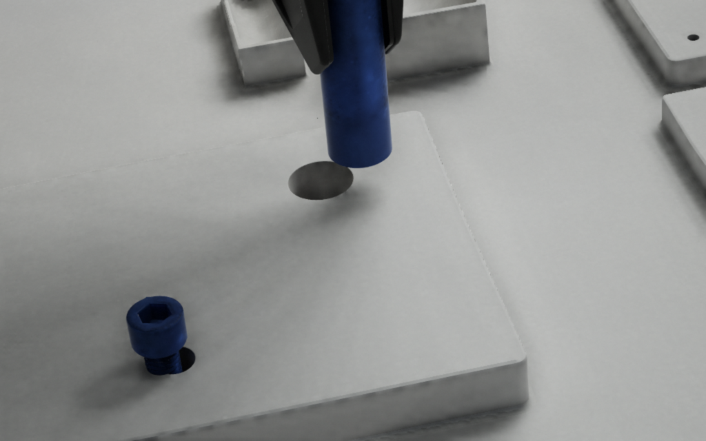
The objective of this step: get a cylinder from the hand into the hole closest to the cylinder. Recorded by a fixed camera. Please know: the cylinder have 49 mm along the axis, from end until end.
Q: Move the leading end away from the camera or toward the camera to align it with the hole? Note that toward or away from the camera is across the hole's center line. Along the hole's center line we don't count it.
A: Away
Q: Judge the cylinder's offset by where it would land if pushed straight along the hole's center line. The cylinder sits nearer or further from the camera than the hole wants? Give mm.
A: Nearer, 3.8 mm.
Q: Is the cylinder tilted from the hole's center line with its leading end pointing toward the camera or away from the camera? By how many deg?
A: 0°
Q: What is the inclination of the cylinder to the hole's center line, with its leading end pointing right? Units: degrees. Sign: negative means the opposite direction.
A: -1
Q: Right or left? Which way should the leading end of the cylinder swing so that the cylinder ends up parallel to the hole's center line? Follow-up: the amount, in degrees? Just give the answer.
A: Right, 1°
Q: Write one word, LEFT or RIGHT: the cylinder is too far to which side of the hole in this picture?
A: RIGHT
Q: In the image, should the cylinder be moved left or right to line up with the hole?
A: Left
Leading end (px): [360, 151]
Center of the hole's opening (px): [320, 180]
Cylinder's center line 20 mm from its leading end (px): [354, 83]
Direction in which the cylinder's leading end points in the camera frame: [0.08, 0.80, 0.60]
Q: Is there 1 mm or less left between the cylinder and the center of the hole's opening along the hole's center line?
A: No
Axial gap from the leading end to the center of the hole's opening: 9.6 mm
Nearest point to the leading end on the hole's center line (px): [316, 148]
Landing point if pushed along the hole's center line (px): [363, 183]
